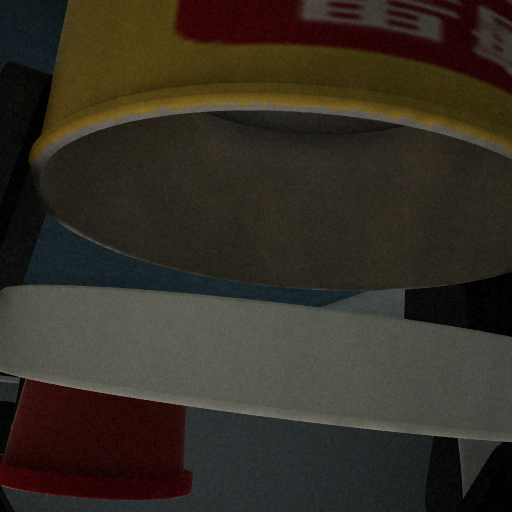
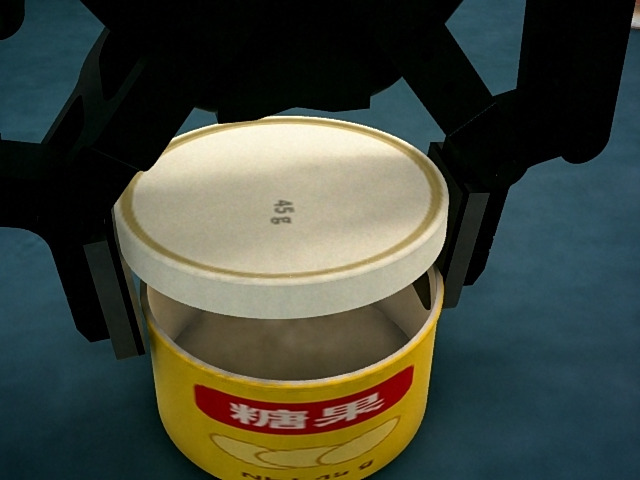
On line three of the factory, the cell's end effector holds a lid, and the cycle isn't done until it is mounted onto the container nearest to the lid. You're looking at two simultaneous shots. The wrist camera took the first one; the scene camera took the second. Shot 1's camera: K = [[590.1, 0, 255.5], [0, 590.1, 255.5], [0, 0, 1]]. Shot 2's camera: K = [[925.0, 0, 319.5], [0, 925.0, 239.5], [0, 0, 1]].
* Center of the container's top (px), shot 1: (293, 234)
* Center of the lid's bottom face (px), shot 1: (283, 331)
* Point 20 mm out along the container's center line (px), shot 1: (281, 379)
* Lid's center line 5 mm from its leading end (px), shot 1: (279, 367)
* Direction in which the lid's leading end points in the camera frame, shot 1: [0.12, -0.98, 0.18]
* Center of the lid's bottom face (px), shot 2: (283, 220)
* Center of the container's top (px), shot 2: (292, 275)
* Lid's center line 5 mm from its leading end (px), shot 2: (282, 201)
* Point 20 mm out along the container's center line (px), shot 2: (292, 206)
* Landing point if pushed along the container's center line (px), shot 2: (283, 263)
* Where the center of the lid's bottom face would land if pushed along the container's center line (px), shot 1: (290, 244)
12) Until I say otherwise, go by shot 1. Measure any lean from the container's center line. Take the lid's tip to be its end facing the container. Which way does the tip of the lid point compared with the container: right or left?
Right
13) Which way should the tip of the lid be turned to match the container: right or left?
Left
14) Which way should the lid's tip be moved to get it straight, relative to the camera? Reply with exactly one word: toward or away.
away
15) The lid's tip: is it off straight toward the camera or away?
Toward, by 5°.
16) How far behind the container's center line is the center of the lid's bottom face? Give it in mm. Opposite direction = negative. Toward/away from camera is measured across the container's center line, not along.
4.8
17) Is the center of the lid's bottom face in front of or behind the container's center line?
Behind
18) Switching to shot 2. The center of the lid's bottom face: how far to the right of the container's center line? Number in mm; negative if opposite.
-2.1
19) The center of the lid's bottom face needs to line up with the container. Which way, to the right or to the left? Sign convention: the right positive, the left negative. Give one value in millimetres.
2.1
